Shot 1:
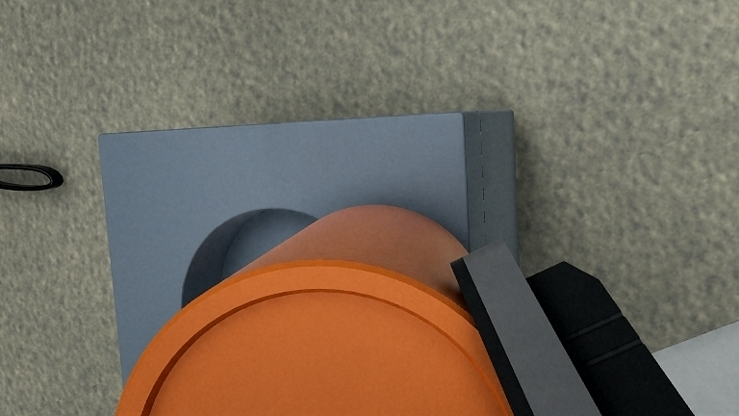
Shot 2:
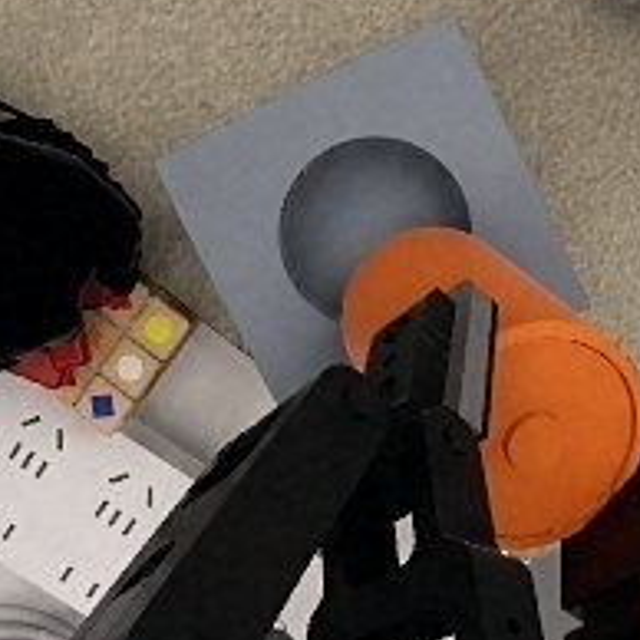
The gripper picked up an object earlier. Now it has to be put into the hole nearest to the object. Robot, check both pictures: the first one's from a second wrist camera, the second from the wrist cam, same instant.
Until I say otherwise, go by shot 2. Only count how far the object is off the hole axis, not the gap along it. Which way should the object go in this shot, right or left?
It should go left.
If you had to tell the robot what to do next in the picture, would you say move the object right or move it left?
I'd say move it left.
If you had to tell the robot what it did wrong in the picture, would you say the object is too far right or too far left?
I'd say it's too far right.
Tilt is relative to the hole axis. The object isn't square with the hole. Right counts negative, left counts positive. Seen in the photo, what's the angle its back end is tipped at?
-8°
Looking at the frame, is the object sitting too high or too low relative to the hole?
Too low
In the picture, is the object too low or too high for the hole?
It's too low in the picture.
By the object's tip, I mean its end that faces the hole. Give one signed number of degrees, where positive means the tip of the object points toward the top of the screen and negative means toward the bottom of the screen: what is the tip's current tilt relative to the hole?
11
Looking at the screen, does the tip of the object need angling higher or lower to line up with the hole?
Lower
